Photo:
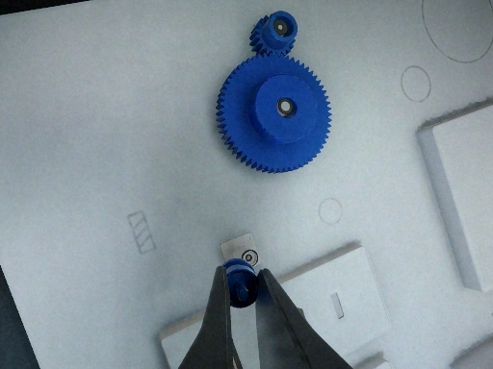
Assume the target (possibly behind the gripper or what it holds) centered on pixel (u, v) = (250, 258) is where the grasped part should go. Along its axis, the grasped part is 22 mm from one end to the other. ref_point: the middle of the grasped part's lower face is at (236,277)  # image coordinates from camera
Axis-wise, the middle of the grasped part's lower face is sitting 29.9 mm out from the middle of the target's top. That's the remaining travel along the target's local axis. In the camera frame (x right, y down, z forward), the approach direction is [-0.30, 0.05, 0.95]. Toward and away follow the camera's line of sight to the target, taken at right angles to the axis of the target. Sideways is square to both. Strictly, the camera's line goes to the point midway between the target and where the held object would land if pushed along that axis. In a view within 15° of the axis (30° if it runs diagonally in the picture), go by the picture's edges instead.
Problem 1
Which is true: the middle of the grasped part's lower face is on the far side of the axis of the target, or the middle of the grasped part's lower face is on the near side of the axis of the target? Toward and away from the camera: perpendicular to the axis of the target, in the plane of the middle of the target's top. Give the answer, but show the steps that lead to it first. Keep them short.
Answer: Leading end at (236,277), target at (250,258)
Gap along the axis ≈ 29.9 mm
Pushed straight on, it lands at (218,264)
Its miss has a component of 24.6 px to the near side
Scale that way ≈ 2.04 px/mm
Offset = 24.6 / 2.04 = 12.1 mm
So: near side

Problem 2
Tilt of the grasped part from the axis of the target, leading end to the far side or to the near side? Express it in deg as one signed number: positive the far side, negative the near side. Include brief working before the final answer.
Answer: Leading end at (236,277)
20 mm back along its center line: (242,293)
If it were straight, that would be at (252,289)
The difference has a component of 6.8 px to the near side
At about 2.88 px/mm, that's 6.8 / 2.88 = 2.4 mm
Its back end leans asin(2.4 / 20) = 7° that way, so its leading end points to the far side
So: 7

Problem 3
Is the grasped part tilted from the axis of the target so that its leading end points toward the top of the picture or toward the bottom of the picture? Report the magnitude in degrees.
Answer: 8° up

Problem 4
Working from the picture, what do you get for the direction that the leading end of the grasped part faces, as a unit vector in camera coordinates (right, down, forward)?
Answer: [-0.13, 0.00, 0.99]
